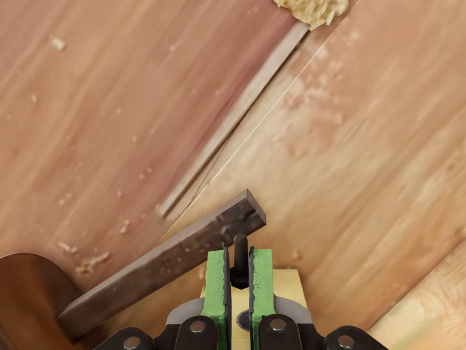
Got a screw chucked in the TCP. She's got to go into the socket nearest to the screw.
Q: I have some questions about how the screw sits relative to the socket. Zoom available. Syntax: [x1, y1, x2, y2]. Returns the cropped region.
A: [140, 170, 320, 350]
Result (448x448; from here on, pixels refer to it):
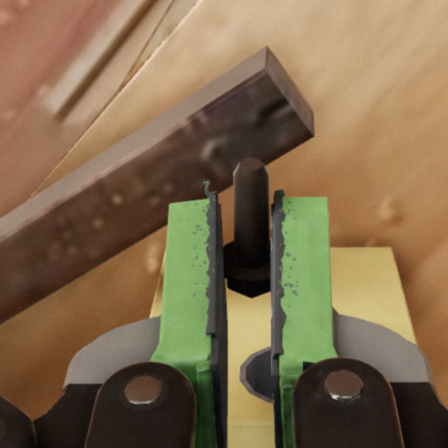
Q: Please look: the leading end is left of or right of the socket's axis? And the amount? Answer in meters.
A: left, 0.006 m
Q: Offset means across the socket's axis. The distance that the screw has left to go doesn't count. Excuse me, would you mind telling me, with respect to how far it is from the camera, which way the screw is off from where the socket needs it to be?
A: Too near the camera
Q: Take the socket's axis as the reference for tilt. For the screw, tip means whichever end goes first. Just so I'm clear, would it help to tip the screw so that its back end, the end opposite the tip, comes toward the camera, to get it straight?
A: No
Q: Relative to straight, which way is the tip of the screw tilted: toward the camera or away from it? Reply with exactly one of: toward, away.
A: away
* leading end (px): (252, 281)
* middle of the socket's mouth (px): (291, 373)
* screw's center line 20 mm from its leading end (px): (251, 177)
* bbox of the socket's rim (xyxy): [245, 346, 337, 402]
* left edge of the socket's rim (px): (244, 373)
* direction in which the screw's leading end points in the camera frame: [0.02, 0.91, 0.40]
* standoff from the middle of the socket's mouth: 0.024 m
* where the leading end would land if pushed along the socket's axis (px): (254, 408)
